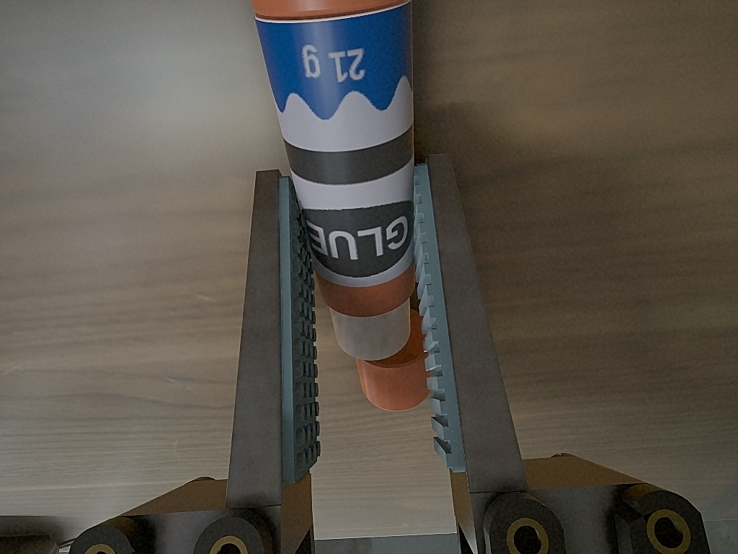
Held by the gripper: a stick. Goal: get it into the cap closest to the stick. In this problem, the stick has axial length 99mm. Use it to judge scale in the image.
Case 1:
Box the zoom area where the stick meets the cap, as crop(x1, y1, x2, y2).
crop(180, 100, 570, 490)
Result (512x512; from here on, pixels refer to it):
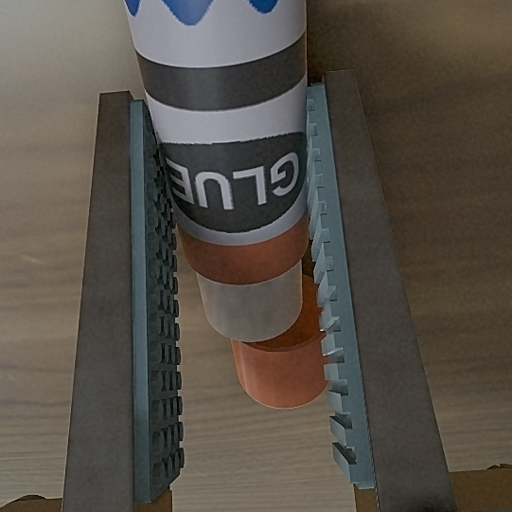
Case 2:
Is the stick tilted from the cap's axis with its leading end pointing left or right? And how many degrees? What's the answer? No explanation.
1° left
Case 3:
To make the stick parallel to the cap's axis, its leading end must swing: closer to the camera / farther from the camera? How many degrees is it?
2° closer
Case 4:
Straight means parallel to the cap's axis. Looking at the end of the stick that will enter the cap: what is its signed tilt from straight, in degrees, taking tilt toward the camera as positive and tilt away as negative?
-2°
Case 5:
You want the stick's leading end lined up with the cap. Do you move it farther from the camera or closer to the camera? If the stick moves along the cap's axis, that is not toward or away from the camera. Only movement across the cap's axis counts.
farther
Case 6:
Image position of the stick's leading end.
(253, 301)
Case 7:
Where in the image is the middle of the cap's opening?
(278, 308)
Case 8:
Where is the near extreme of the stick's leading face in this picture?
(256, 342)
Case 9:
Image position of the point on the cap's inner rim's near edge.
(284, 347)
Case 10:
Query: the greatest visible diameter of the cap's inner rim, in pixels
95
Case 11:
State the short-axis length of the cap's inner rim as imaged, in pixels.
72
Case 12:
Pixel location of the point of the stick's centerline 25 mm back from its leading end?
(243, 220)
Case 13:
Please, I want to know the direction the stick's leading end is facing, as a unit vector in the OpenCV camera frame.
[0.09, 0.74, 0.66]
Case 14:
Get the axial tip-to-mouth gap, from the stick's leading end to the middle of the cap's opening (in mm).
5.8
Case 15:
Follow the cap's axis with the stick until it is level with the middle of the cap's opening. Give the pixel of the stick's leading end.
(255, 318)
